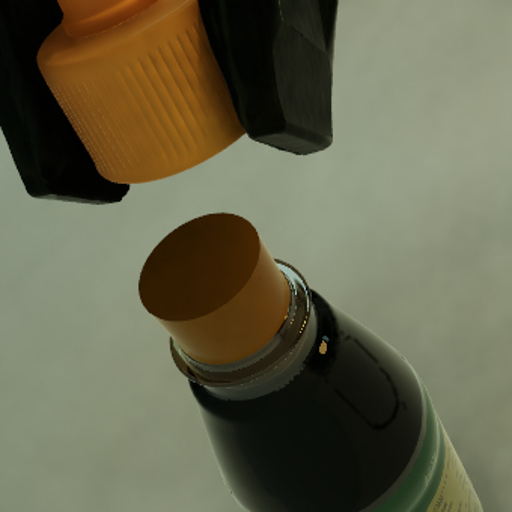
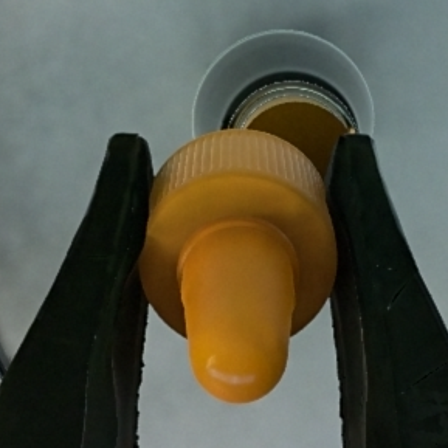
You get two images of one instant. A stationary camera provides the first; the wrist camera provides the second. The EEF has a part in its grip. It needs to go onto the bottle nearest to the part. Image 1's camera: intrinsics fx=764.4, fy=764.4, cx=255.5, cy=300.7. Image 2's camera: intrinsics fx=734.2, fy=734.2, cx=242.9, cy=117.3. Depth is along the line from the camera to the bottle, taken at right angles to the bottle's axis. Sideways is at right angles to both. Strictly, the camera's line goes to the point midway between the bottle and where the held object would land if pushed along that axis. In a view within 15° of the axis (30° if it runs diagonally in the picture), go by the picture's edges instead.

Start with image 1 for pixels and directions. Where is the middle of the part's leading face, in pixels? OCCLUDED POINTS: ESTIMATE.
[186, 122]
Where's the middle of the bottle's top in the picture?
[198, 264]
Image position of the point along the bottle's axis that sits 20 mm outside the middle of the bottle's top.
[144, 193]
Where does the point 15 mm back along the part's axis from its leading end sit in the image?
[139, 36]
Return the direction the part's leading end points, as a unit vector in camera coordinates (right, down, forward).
[0.40, 0.69, 0.60]
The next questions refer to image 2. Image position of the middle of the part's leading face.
[237, 214]
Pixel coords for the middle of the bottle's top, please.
[295, 161]
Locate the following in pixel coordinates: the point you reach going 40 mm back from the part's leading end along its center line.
[241, 349]
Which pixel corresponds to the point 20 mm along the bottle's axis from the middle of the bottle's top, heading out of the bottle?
[301, 180]
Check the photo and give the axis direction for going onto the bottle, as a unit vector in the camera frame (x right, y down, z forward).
[0.01, -0.12, 0.99]
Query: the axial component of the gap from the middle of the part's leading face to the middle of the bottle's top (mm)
28.5 mm
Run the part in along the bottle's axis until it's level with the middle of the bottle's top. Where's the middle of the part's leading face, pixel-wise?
[240, 181]
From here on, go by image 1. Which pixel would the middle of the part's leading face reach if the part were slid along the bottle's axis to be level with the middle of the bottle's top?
[257, 235]
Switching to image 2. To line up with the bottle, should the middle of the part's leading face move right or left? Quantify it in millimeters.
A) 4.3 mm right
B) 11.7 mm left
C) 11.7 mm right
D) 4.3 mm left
C
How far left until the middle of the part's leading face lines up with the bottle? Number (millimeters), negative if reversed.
-11.7
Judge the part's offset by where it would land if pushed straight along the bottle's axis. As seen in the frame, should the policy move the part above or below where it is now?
Above
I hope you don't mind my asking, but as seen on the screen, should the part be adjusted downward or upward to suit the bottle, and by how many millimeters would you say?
Upward, 4.4 mm
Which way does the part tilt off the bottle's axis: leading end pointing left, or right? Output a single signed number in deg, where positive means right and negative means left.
-2
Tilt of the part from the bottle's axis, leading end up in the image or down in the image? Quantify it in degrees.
Up, 10°
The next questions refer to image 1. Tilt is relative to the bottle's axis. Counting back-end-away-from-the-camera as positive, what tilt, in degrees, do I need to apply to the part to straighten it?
-9 degrees
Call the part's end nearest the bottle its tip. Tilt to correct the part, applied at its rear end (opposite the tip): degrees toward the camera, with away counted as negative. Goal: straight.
9°
